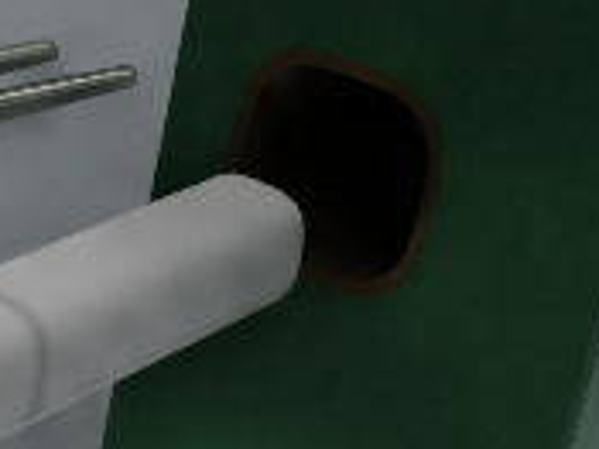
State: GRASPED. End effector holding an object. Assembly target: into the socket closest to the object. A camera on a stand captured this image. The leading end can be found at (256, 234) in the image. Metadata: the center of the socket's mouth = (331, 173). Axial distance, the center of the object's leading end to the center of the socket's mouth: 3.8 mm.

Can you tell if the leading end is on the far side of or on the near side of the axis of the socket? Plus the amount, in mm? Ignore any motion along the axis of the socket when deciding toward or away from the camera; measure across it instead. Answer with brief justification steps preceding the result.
Leading end at (256, 234), socket at (331, 173)
Gap along the axis ≈ 3.8 mm
Pushed straight in, it lands at (287, 220)
Its miss has a component of 58.2 px to the far side
Scale that way ≈ 14.74 px/mm
Offset = 58.2 / 14.74 = 3.9 mm
So: Far side, 3.9 mm

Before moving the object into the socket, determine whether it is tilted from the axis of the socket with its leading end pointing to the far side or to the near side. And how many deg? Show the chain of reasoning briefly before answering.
If it were straight, the object would be seen about 32° from end-on
It's seen about 34° from end-on
Its back end leans 34 - 32 = 2° to the far side, so its leading end points to the near side
So: Near side, 2°
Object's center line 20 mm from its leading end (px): (58, 323)
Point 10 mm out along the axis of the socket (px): (247, 208)
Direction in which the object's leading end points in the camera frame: [0.48, -0.33, 0.81]
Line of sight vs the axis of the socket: 30°
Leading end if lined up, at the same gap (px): (300, 186)
